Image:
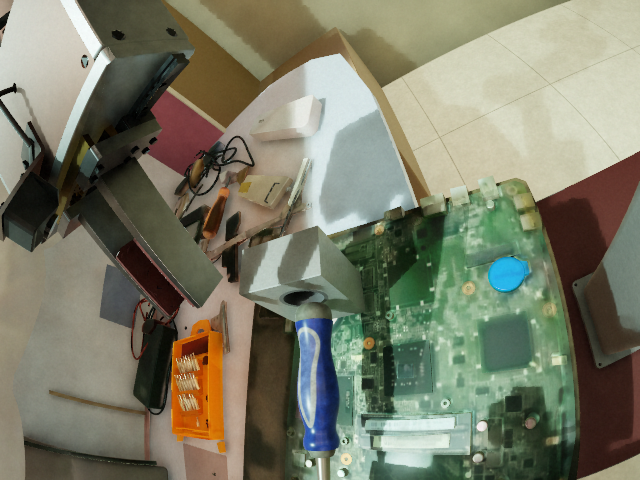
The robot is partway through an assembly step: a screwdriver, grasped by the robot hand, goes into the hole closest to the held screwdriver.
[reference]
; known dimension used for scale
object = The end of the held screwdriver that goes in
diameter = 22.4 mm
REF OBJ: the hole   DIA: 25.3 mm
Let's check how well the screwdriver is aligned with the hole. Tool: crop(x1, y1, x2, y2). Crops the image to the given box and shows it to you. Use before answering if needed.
crop(210, 240, 400, 430)
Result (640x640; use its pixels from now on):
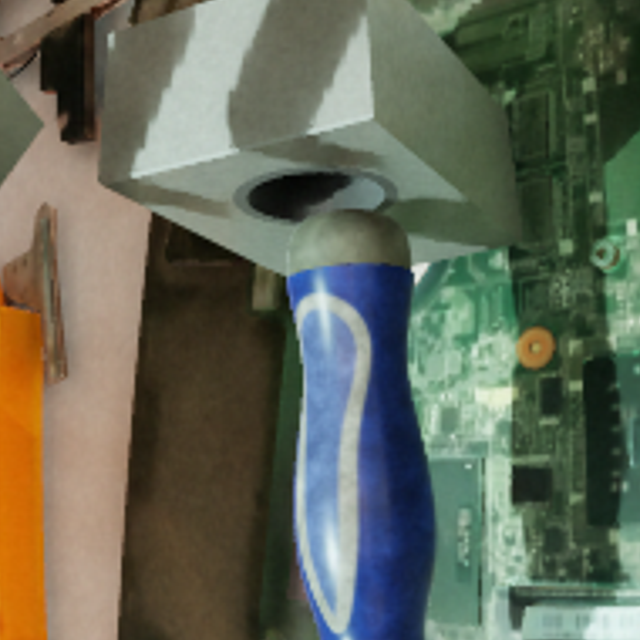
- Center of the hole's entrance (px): (315, 198)
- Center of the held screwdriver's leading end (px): (346, 214)
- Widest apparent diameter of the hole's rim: 138 px
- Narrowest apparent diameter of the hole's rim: 49 px
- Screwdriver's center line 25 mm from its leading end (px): (354, 347)
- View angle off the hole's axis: 69 degrees
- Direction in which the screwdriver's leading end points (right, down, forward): [-0.06, -0.88, 0.47]
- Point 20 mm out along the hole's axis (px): (319, 303)
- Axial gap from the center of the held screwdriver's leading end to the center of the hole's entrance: 2.5 mm
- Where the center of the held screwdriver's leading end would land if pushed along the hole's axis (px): (346, 201)
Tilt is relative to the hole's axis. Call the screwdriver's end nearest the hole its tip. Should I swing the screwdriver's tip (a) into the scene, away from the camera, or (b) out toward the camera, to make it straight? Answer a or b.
a
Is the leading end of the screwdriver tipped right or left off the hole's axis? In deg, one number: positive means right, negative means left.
-1
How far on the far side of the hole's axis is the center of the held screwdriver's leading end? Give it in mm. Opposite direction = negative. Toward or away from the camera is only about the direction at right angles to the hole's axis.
2.1
